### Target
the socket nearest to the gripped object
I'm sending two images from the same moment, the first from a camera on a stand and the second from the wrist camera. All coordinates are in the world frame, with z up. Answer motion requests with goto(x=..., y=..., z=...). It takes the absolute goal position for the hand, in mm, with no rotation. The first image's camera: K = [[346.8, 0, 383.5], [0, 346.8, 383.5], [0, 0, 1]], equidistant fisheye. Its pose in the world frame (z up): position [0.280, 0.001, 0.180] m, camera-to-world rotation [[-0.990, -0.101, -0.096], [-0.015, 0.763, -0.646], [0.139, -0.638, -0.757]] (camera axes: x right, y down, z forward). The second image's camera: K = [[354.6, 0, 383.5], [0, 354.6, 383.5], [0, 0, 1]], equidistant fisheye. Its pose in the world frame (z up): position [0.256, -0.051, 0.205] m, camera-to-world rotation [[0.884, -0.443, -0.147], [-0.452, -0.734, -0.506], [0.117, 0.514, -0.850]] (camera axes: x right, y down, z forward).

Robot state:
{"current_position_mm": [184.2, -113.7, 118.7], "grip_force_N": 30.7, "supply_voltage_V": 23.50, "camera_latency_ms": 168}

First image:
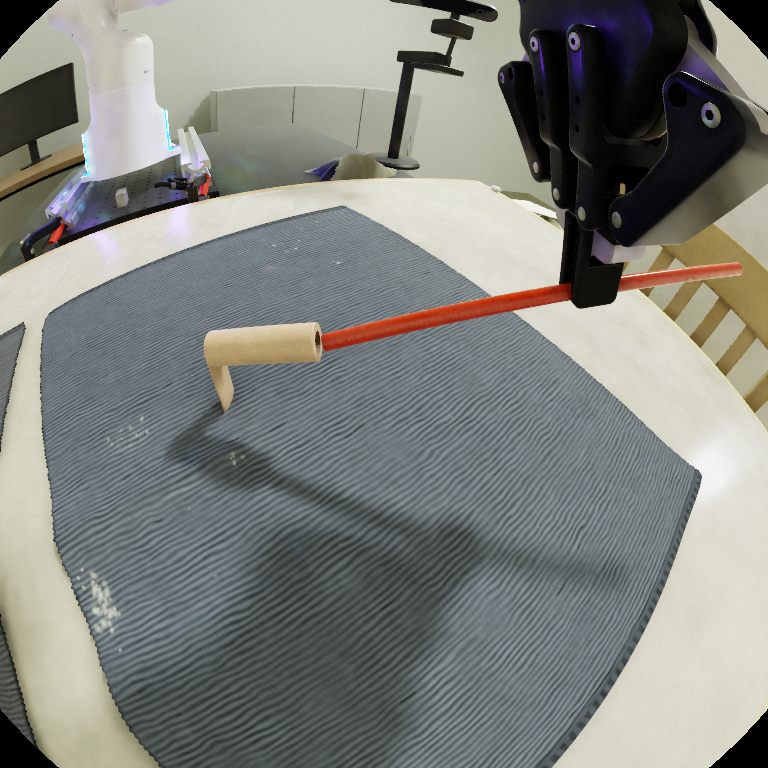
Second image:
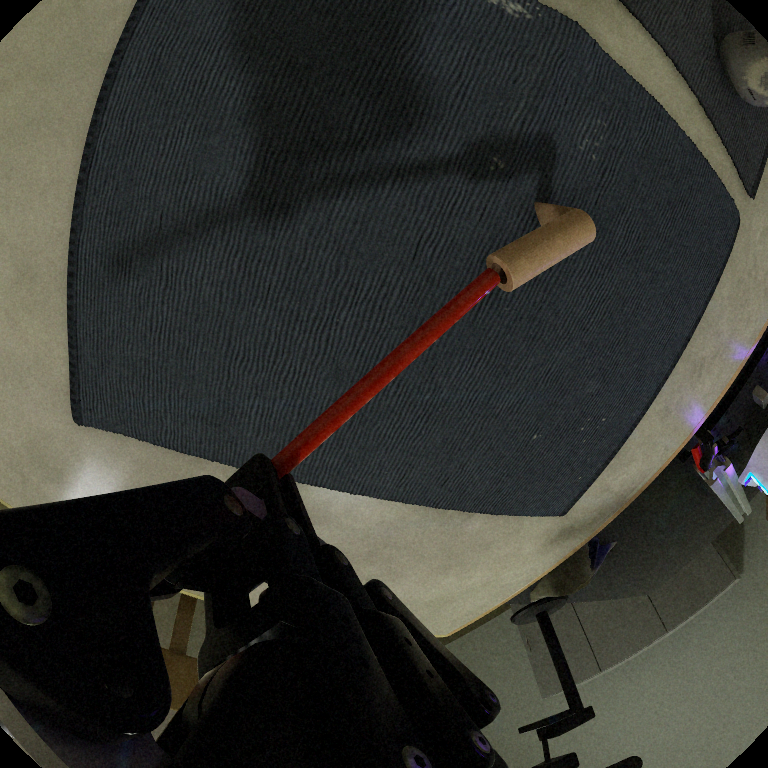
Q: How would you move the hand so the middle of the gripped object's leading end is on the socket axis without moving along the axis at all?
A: goto(x=184.3, y=-114.0, z=119.2)
